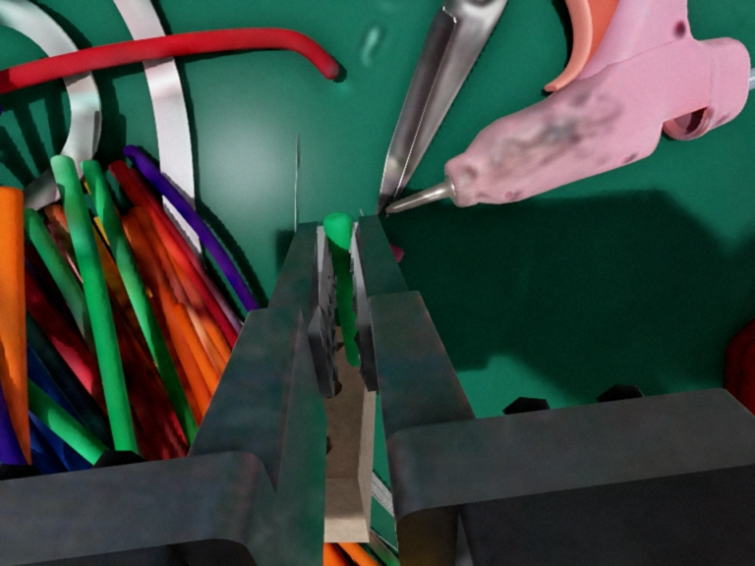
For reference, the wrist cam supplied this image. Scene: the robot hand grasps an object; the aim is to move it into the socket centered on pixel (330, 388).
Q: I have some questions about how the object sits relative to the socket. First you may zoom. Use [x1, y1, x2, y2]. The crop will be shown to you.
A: [250, 250, 450, 450]
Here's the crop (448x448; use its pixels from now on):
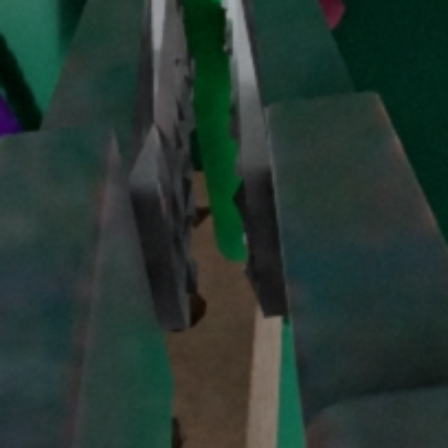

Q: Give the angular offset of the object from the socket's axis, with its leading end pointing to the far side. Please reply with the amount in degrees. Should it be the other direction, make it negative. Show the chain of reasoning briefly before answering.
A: Leading end at (243, 249)
30 mm back along its center line: (213, 51)
If it were straight, that would be at (216, 47)
The difference has a component of 2.9 px to the near side
At about 4.66 px/mm, that's 2.9 / 4.66 = 0.6 mm
Its back end leans asin(0.6 / 30) = 1° that way, so its leading end points to the far side
Answer: +1

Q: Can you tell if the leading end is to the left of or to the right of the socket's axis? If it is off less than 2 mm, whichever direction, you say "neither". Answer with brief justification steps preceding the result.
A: Leading end at (243, 249), socket at (180, 311)
Gap along the axis ≈ 13.5 mm
Pushed straight in, it lands at (253, 323)
Its miss has a component of 69.9 px right
Scale that way ≈ 7.35 px/mm
Offset = 69.9 / 7.35 = 9.5 mm
Answer: Right

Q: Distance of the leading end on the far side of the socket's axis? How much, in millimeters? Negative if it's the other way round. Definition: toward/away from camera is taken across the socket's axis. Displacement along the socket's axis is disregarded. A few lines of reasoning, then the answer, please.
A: Leading end at (243, 249), socket at (180, 311)
Gap along the axis ≈ 13.5 mm
Pushed straight in, it lands at (253, 323)
Its miss has a component of 25.7 px to the near side
Scale that way ≈ 5.53 px/mm
Offset = 25.7 / 5.53 = 4.6 mm
Answer: -4.6
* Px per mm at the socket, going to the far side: 5.4
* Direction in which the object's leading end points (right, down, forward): [0.08, 0.83, 0.55]
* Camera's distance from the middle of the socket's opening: 12.6 cm
